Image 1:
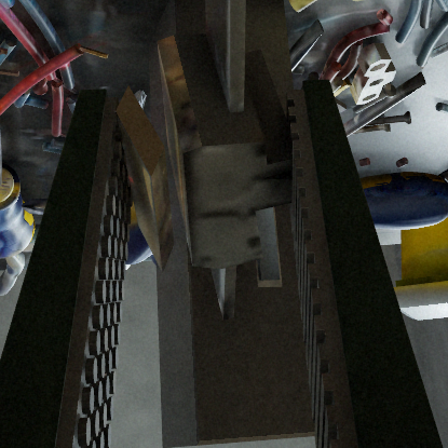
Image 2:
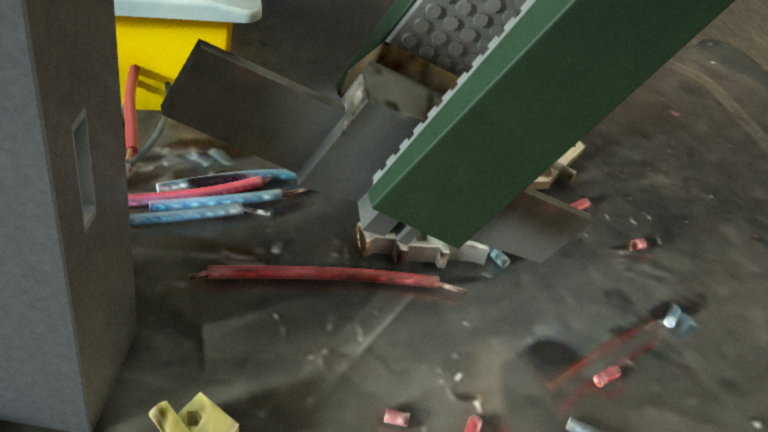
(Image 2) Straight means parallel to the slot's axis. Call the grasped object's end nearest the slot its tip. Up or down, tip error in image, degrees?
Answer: Up 10°
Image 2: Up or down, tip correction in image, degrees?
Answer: Down 10°
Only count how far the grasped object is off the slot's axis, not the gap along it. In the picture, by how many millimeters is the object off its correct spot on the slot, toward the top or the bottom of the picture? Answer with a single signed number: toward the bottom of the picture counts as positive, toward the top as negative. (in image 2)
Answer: -20.3 mm
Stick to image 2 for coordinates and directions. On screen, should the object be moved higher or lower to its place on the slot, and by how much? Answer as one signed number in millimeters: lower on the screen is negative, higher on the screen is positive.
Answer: -20.3 mm
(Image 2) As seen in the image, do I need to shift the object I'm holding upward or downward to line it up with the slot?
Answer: downward
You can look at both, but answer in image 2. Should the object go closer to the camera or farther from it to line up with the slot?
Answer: Closer
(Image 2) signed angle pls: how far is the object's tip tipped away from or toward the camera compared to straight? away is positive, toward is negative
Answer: -25°
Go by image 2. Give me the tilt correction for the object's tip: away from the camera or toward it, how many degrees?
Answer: Away from the camera, 25°
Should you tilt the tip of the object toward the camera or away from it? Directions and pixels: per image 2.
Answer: away
